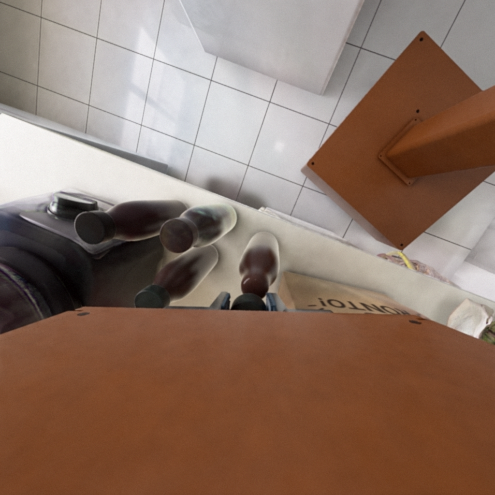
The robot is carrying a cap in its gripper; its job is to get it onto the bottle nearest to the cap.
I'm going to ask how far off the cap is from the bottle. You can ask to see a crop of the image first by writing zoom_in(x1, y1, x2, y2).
zoom_in(210, 230, 310, 330)
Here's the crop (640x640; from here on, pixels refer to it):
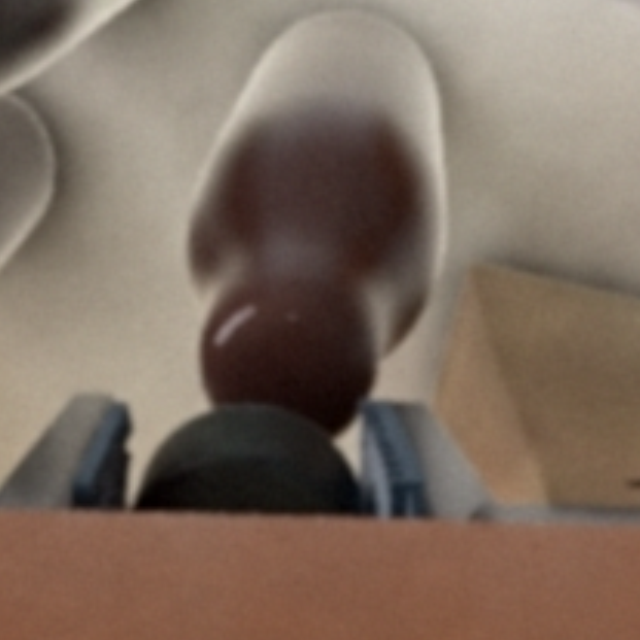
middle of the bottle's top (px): (283, 382)
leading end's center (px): (251, 507)
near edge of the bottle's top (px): (297, 315)
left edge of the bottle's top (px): (210, 366)
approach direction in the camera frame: [0.12, -0.24, 0.96]
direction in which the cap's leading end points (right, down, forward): [0.11, -0.23, 0.97]
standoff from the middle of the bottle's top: 10.0 mm
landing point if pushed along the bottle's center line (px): (259, 470)
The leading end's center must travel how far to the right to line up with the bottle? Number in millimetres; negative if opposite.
0.8
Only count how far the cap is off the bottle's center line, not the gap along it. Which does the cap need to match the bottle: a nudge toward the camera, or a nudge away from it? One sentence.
It needs a nudge toward the camera.
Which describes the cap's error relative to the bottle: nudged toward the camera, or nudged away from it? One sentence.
It's nudged away from the camera.
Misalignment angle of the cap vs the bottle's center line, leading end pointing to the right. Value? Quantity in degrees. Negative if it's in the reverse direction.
-1
